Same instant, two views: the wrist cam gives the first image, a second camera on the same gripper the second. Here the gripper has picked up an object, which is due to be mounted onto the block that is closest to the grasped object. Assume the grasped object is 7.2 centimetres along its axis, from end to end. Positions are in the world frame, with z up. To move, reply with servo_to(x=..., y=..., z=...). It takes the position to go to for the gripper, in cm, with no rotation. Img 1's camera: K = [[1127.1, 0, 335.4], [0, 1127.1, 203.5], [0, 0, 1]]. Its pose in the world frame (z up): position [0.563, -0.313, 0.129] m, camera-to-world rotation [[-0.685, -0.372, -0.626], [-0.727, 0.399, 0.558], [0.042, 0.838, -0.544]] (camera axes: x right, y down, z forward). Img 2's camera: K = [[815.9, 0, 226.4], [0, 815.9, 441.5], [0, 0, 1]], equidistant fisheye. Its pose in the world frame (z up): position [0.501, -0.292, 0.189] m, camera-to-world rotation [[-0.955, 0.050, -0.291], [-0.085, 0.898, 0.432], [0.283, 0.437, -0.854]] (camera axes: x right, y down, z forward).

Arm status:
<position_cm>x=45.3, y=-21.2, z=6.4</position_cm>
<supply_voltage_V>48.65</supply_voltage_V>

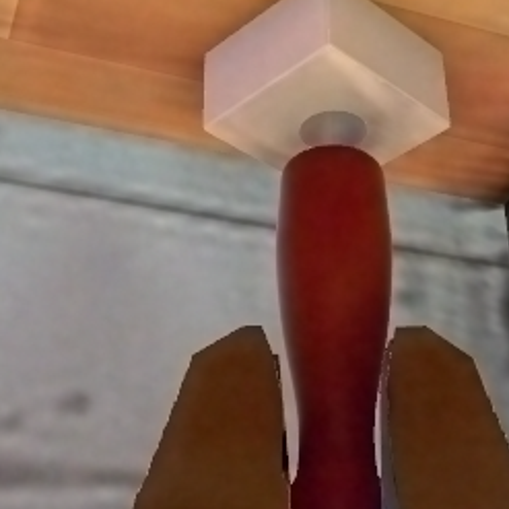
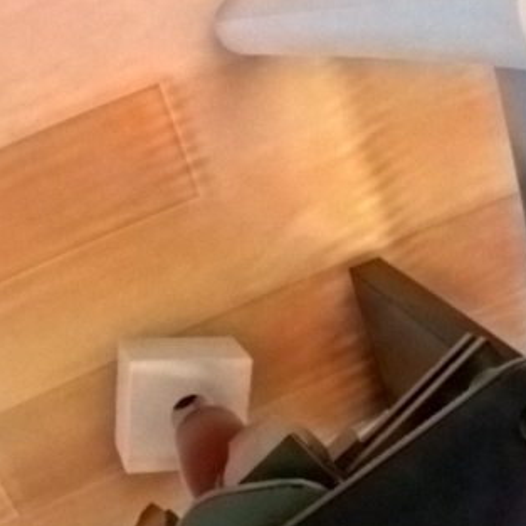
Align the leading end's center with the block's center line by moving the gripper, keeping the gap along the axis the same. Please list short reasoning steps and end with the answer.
Now at x=45.3, y=-21.2, z=6.4
Move by x=0.4, y=-0.3, z=0.0
x: 45.3 + 0.4 = 45.7
y: -21.2 - 0.3 = -21.5
z: 6.4 + 0.0 = 6.4
So: servo_to(x=45.7, y=-21.5, z=6.4)

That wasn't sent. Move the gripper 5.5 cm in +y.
servo_to(x=45.3, y=-15.7, z=6.4)

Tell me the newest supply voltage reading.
48.65 V
